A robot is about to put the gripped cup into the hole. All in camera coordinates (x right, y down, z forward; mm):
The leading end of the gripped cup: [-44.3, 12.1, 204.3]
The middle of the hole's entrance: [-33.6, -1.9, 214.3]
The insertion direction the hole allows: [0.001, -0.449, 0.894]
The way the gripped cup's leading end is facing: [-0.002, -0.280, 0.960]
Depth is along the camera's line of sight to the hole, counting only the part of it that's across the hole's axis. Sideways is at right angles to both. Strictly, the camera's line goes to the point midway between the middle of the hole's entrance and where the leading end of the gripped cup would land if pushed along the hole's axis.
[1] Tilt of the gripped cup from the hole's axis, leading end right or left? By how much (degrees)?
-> right, 4°
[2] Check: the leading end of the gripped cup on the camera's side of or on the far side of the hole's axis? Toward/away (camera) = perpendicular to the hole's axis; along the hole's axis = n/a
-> far side
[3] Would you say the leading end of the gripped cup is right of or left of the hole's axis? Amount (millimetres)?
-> left, 7 mm
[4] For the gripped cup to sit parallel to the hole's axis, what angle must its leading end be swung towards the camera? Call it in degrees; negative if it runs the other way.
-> 10
